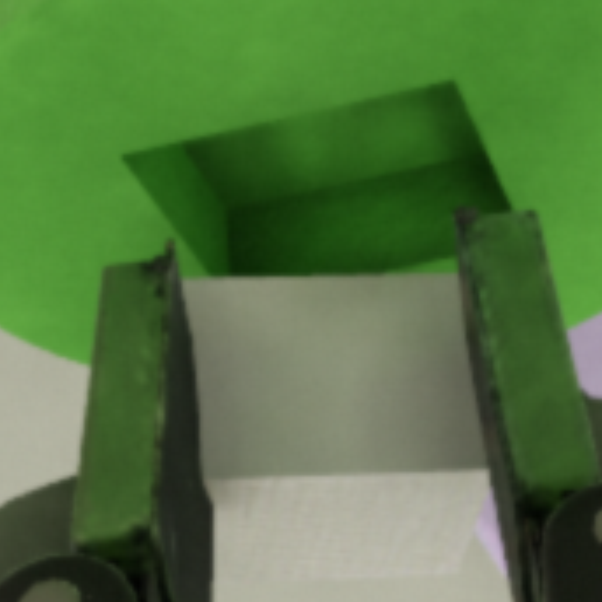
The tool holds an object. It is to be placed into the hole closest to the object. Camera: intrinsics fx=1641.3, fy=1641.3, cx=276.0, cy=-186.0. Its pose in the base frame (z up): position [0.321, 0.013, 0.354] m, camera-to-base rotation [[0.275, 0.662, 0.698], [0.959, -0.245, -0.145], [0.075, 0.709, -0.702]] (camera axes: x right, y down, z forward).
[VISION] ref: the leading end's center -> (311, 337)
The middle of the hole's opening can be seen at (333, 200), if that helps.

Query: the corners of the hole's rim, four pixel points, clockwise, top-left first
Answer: (121, 155), (466, 76), (524, 242), (220, 306)
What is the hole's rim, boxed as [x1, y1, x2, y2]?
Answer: [121, 76, 524, 306]
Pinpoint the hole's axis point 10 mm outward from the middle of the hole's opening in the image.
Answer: (343, 287)
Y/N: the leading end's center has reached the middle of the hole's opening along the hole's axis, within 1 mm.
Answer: No
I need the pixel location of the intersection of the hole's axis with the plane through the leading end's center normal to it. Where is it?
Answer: (341, 269)
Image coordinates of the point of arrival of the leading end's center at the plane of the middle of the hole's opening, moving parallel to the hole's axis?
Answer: (304, 271)
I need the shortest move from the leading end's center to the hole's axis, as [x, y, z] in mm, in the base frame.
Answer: [-12.9, 6.7, 0.0]
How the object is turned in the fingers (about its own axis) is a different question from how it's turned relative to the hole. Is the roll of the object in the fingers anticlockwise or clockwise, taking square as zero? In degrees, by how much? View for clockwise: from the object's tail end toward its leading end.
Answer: 12° clockwise
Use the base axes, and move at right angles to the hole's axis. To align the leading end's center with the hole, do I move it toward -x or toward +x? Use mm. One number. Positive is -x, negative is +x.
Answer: 12.9
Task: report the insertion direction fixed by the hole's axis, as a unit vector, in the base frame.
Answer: [0.00, 0.00, -1.00]
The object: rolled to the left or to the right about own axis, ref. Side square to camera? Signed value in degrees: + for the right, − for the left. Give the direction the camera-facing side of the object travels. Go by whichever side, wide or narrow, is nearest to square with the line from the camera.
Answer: 9
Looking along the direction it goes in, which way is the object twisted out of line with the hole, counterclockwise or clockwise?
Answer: It's twisted 22° clockwise out of line.
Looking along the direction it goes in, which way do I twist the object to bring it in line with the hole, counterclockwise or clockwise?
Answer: Twist it 22° counterclockwise.
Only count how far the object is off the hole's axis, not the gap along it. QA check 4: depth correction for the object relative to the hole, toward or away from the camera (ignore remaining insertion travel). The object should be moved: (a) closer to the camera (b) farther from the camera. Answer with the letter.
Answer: a
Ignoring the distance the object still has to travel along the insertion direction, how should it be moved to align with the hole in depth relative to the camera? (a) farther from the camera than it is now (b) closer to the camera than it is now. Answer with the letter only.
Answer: b
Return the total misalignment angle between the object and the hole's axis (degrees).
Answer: 1
